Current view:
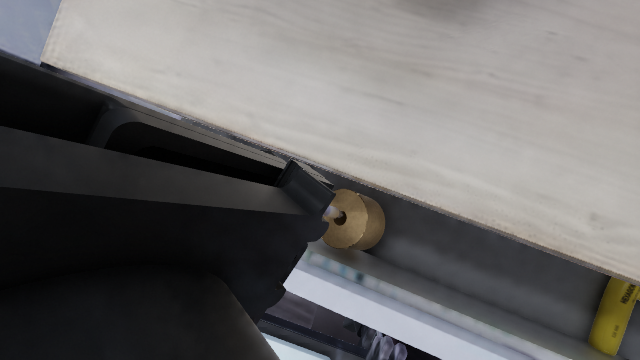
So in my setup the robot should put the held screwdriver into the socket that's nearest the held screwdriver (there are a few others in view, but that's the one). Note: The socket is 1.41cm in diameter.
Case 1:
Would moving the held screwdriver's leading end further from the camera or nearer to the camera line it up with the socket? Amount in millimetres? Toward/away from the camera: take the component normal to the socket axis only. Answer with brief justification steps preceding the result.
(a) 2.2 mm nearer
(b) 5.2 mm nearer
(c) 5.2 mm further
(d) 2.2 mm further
Leading end at x=342, y=214, socket at x=340, y=217
Gap along the axis ≈ 0.4 mm
Pushed straight in, it lands at x=342, y=215
Its miss has a component of 2.0 px nearer to the camera
Scale that way ≈ 0.93 px/mm
Offset = 2.0 / 0.93 = 2.2 mm
Answer: d
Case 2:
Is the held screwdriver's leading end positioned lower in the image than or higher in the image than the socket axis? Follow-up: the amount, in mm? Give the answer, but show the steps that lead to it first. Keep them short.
Leading end at x=342, y=214, socket at x=340, y=217
Gap along the axis ≈ 0.4 mm
Pushed straight in, it lands at x=342, y=215
Its miss has a component of 3.5 px toward the top of the picture
Scale that way ≈ 1.1 px/mm
Offset = 3.5 / 1.1 = 3.2 mm
Answer: 3.2 mm higher
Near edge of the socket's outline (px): x=346, y=219
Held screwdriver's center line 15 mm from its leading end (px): x=333, y=212
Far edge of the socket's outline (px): x=333, y=216
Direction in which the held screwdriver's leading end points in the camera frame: [0.58, 0.24, 0.78]
